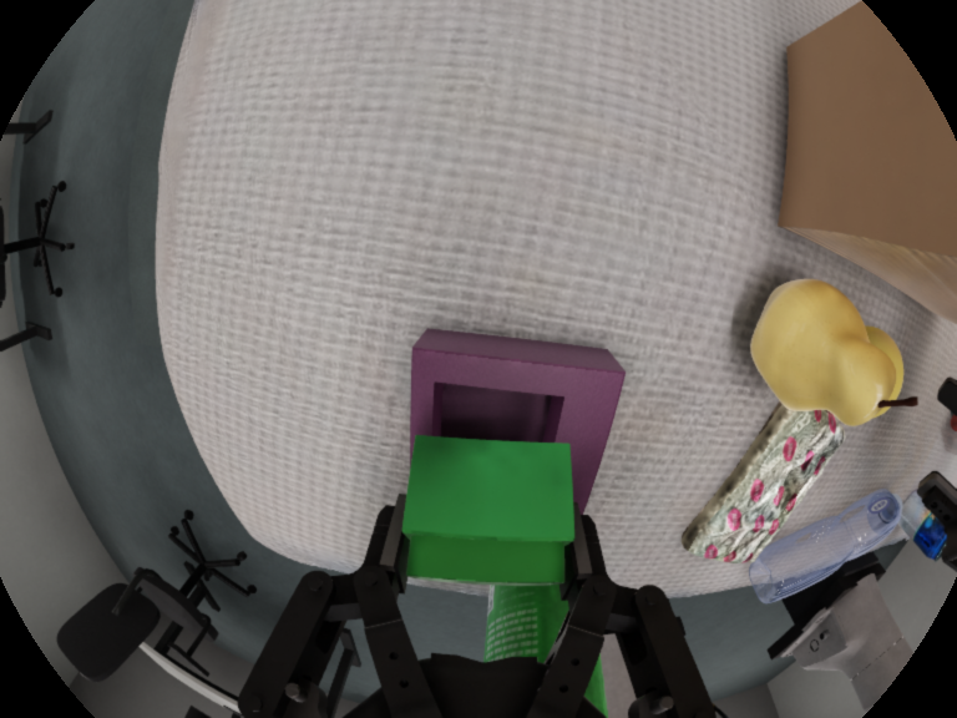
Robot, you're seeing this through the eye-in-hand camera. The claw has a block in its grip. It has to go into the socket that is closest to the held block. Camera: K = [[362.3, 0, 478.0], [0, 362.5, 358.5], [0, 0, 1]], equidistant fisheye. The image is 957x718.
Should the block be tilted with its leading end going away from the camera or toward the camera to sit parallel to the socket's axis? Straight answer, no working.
Away

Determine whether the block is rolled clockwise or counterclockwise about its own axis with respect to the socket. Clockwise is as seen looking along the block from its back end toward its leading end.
Counterclockwise

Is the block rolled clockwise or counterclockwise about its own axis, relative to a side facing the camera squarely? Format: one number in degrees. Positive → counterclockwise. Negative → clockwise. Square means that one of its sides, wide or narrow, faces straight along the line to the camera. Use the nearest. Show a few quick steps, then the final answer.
Across its leading end, its midline runs from (423, 461) to (554, 469)
Square to the camera, that would run from (423, 462) to (555, 468)
So it's rolled about 2° clockwise
Final answer: -2
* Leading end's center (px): (489, 466)
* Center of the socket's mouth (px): (492, 442)
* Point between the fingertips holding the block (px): (486, 516)
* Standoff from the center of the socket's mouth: 20.6 mm
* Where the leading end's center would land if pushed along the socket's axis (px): (491, 442)
